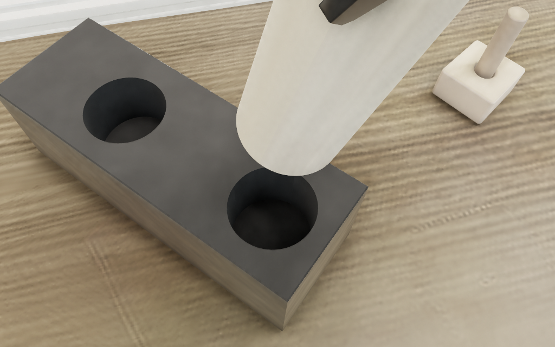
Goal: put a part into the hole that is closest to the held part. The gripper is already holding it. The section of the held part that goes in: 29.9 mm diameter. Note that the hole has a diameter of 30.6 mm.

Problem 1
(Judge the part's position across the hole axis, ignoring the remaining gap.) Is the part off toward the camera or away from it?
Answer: away
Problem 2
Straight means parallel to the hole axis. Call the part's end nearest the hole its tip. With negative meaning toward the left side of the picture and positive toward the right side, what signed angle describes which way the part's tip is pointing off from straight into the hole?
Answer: -12°
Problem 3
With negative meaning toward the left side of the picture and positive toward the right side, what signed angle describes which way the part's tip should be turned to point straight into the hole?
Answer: +12°
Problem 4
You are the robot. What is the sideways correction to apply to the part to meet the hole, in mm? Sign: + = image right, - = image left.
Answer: -3.6 mm
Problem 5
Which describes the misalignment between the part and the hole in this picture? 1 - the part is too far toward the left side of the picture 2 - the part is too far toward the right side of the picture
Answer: 2
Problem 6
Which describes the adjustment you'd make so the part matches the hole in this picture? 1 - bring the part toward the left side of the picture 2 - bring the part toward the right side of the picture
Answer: 1
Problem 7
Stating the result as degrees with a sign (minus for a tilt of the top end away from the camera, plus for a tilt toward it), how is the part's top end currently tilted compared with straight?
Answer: +7°
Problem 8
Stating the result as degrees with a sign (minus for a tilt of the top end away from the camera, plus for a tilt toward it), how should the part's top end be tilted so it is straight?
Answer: -7°
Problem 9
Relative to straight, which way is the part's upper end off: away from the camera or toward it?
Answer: Its upper end is off toward the camera.
